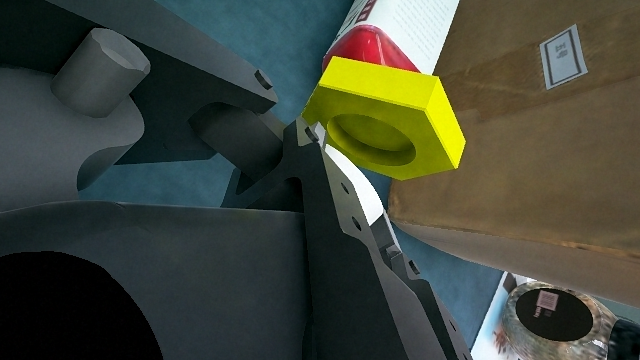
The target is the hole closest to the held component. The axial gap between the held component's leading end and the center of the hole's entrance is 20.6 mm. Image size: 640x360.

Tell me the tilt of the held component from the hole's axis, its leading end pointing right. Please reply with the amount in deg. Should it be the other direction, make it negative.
23
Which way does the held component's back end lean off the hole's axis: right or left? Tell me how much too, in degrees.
left, 23°
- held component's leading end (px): [346, 179]
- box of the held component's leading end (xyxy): [315, 142, 383, 215]
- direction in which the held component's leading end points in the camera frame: [0.73, -0.65, 0.20]
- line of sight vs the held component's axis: 74°
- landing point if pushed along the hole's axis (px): [364, 140]
